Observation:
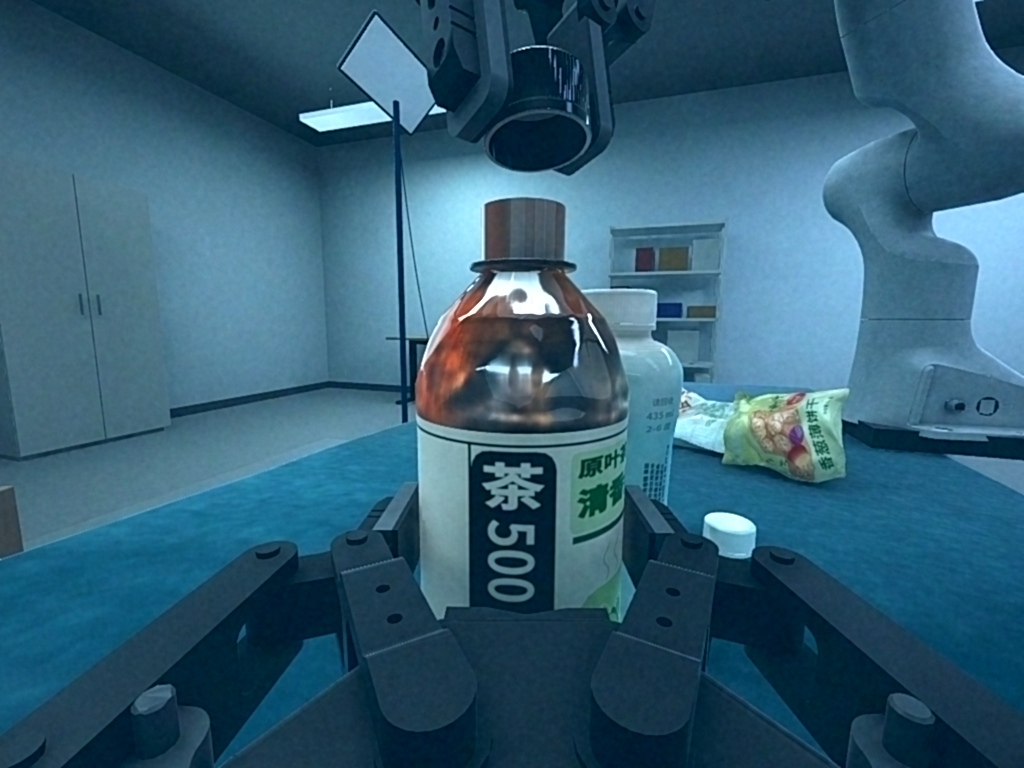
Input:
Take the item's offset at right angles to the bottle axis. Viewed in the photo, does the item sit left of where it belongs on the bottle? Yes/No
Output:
No
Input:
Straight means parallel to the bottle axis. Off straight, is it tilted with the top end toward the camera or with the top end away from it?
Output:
Top away
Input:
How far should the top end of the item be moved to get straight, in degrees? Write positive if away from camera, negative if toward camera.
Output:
-10°
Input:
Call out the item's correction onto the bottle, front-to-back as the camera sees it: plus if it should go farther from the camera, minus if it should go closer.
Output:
+5.9 mm
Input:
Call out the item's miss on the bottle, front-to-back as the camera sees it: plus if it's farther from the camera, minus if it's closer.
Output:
-5.9 mm
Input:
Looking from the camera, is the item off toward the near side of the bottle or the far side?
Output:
Near side
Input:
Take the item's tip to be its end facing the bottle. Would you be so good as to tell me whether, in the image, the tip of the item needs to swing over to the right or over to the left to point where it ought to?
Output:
It needs to swing 4° over to the left.
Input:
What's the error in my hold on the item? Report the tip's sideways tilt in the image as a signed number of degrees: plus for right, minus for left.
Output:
4°
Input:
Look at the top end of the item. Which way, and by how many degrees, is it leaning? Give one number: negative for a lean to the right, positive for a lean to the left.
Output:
+4°
